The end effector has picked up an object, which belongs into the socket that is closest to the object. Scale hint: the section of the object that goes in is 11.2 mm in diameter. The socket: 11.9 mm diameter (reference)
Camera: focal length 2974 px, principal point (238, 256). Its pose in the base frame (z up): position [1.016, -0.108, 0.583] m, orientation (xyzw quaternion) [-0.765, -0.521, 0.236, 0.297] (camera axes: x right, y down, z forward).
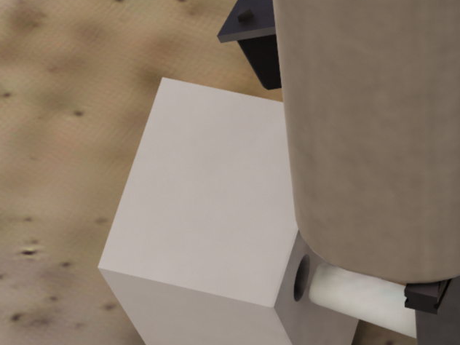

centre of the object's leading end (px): (313, 281)
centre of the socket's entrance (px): (301, 277)
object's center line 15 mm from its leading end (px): (372, 299)
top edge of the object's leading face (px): (319, 261)
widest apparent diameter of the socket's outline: 49 px
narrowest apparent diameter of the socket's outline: 12 px
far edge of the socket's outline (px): (307, 279)
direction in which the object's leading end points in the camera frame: [-0.94, -0.29, 0.19]
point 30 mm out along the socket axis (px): (420, 304)
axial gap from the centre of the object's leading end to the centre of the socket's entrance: 2.7 mm
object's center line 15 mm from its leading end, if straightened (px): (372, 294)
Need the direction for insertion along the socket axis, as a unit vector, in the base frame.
[-0.65, -0.76, 0.00]
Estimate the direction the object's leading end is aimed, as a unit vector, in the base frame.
[-0.64, -0.76, 0.11]
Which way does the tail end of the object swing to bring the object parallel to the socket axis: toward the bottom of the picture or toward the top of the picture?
up
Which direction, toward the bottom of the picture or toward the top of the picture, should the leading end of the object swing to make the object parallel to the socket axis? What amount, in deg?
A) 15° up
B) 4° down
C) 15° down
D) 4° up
B
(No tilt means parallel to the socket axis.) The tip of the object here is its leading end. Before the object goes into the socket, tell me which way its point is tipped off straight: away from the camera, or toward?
Toward
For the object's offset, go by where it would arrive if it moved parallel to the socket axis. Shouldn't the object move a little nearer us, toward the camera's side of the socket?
Yes
